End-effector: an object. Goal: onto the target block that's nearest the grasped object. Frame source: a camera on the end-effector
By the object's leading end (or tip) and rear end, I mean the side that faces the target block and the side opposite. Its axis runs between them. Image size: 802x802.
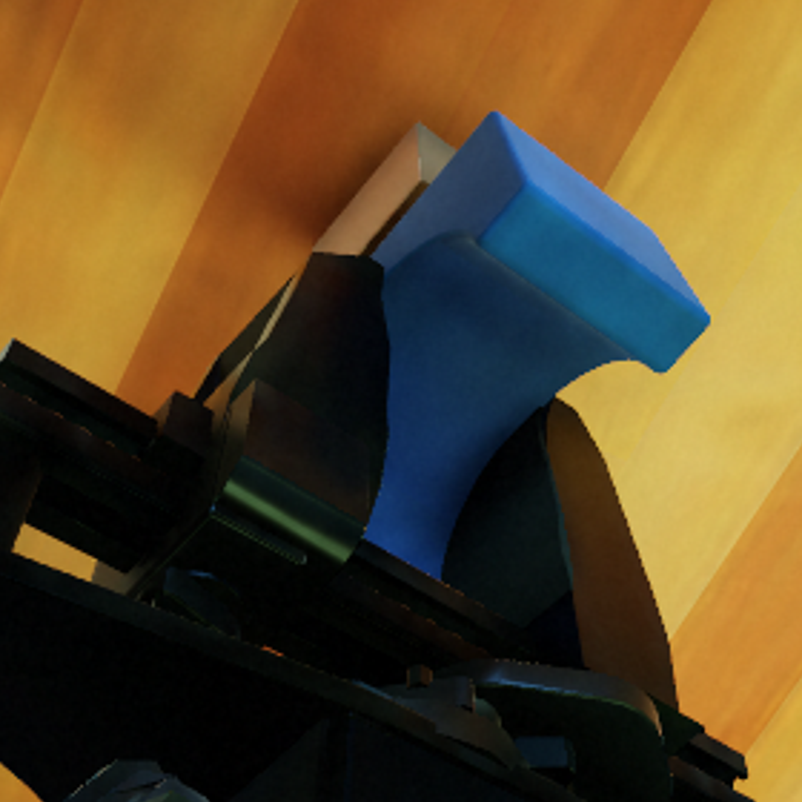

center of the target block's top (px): [435, 307]
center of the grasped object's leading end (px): [437, 333]
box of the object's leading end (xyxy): [220, 105, 655, 532]
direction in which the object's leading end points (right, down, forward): [-0.17, -0.38, 0.91]
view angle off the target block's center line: 25°
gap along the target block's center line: 0.0130 m
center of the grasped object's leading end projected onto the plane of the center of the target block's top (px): [434, 295]
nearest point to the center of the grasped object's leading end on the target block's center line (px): [437, 346]
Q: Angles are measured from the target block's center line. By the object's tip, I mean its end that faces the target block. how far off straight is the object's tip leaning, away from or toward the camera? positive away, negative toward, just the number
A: -2°
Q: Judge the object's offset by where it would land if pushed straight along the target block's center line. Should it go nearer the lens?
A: No
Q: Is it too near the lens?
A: Yes
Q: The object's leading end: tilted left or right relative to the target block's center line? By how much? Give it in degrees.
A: left, 5°
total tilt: 5°
